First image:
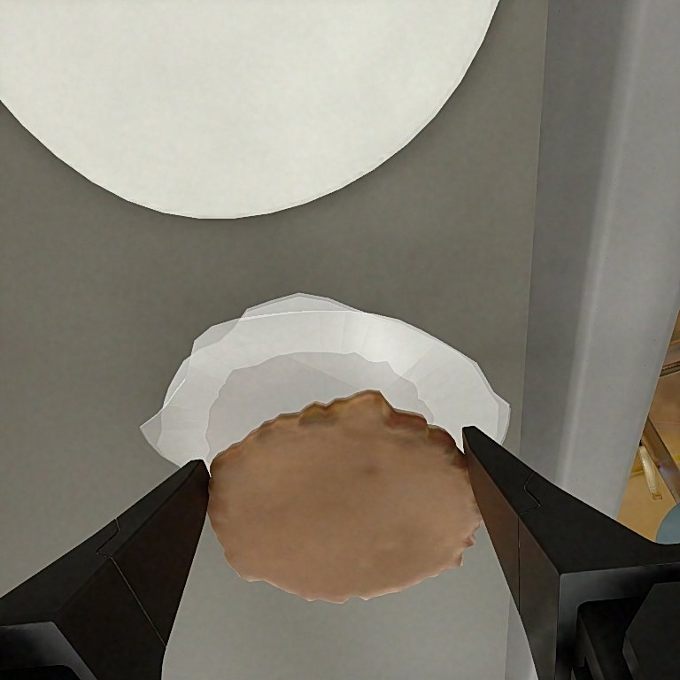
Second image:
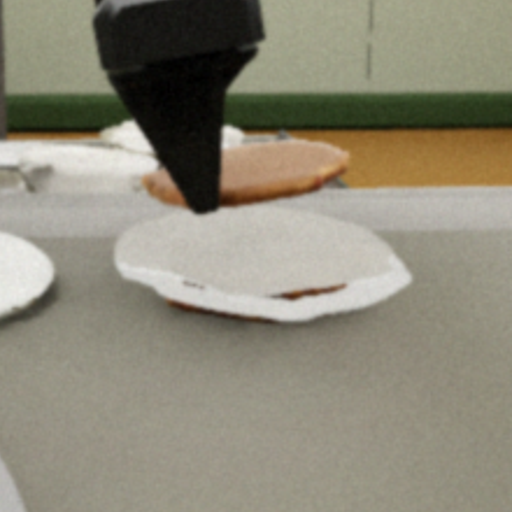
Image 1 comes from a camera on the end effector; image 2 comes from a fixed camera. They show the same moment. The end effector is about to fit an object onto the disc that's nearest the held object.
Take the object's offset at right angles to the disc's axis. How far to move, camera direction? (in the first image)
5.3 mm away from the camera.
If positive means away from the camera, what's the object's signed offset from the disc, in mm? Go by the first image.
-5.3 mm
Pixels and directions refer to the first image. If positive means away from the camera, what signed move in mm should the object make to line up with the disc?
+5.3 mm
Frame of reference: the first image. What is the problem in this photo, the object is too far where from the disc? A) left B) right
B
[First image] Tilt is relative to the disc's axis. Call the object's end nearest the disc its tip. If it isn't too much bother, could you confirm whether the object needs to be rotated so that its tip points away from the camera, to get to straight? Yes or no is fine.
No
